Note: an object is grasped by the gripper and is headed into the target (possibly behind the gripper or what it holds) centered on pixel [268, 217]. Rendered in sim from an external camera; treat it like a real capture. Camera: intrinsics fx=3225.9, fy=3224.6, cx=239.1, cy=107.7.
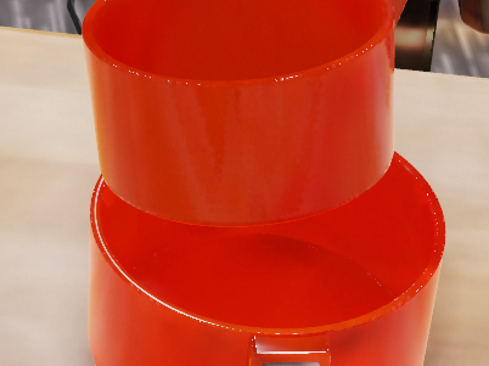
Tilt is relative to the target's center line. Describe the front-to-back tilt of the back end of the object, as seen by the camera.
Leaning away from the camera
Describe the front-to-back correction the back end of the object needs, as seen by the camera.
Leaning toward the camera
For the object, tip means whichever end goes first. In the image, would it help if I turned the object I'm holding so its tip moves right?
No
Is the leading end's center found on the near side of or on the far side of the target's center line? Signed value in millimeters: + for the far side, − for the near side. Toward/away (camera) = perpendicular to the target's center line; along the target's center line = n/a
3.4
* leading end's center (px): [247, 161]
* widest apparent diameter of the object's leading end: 292 px
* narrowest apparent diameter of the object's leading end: 131 px
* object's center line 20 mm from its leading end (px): [241, 72]
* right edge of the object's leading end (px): [393, 157]
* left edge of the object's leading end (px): [101, 166]
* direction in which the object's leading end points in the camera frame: [0.06, 0.90, 0.44]
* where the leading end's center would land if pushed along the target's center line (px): [243, 204]
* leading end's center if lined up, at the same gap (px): [272, 174]
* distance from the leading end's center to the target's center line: 6.4 mm
